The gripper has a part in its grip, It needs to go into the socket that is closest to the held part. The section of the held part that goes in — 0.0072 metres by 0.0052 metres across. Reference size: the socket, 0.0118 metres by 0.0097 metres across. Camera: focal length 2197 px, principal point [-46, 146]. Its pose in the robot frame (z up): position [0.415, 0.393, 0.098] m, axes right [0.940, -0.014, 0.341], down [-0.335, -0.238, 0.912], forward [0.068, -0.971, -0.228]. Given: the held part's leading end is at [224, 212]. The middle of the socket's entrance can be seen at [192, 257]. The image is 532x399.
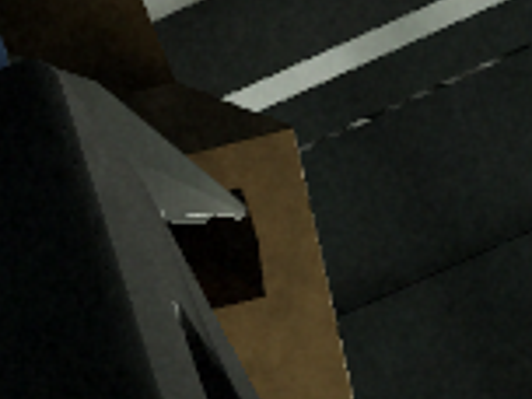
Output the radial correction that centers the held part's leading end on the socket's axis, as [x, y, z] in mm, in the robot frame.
[-2.9, -1.4, 3.6]
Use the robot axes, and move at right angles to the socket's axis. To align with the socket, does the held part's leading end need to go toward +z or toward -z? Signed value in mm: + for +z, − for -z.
4
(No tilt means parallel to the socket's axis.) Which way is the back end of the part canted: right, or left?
It's canted left.
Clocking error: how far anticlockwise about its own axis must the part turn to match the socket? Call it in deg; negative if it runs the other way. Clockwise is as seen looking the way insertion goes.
8
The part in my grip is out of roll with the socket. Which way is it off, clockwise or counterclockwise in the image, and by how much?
Clockwise, by 8°.
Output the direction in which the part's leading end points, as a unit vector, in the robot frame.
[0.35, -0.94, 0.00]
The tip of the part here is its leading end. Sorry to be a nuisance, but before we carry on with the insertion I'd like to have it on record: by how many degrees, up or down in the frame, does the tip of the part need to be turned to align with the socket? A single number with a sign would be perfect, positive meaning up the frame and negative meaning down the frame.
+11°
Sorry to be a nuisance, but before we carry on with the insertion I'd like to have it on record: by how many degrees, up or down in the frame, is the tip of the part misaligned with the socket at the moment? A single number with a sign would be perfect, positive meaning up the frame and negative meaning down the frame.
-11°
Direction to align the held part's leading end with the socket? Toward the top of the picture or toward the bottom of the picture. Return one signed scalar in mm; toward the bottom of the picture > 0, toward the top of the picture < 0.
5
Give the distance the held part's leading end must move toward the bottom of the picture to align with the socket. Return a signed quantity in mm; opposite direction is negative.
5
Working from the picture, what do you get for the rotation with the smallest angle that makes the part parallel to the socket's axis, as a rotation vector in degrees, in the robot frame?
[19, 7, -19]
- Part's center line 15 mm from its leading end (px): [178, 198]
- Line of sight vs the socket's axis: 15°
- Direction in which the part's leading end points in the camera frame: [0.35, 0.10, 0.93]
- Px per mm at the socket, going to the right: 11.6
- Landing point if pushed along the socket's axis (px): [209, 203]
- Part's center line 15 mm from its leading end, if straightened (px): [267, 239]
